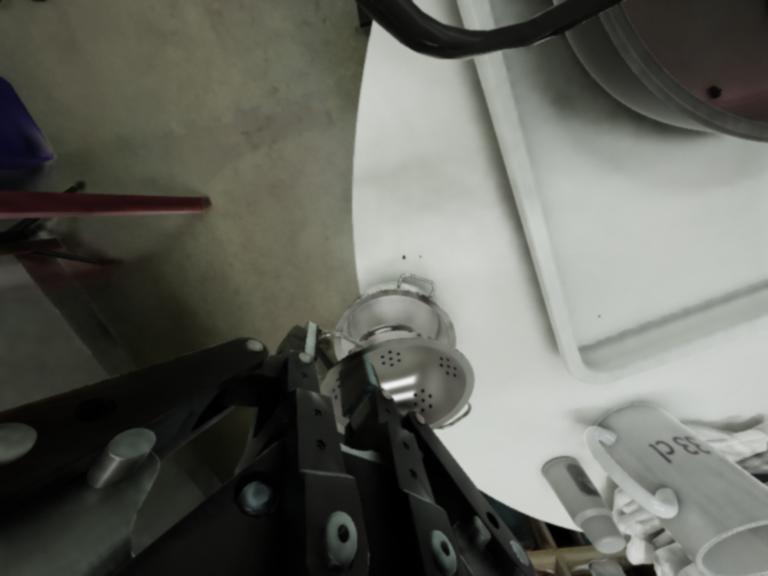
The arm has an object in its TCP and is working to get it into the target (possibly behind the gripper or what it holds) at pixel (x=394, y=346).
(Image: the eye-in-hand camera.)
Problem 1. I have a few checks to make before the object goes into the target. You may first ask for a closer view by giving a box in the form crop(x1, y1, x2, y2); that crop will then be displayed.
crop(310, 220, 520, 430)
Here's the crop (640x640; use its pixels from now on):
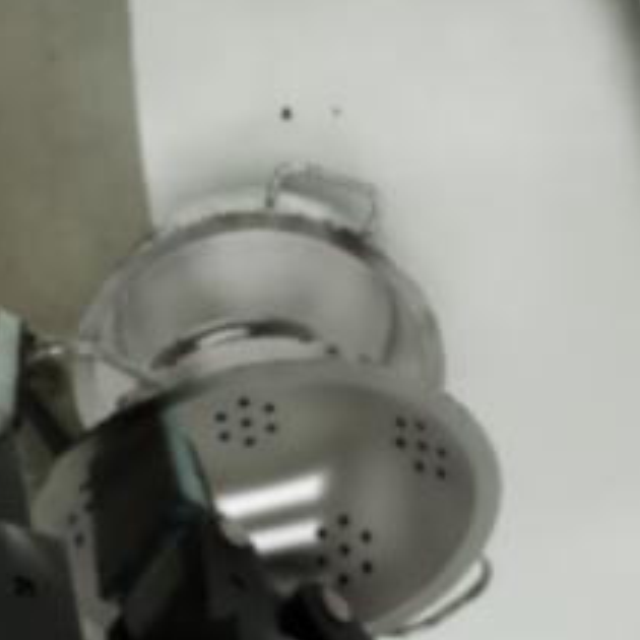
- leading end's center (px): [242, 402]
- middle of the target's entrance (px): [257, 384]
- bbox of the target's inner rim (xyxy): [90, 230, 426, 515]
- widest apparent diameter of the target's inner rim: 336 px
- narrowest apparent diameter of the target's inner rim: 284 px
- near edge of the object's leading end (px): [243, 316]
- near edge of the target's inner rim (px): [254, 228]
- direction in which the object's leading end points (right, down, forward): [-0.12, -0.49, 0.87]
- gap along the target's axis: 8 mm
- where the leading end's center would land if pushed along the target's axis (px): [242, 385]
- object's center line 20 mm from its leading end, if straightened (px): [243, 454]
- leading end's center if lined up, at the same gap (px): [258, 401]
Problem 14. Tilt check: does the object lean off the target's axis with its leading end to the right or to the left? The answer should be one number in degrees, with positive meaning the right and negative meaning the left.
-7.9
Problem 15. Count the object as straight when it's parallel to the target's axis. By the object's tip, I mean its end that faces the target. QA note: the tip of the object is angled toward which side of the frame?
Left
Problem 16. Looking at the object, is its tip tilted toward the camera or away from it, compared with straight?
toward
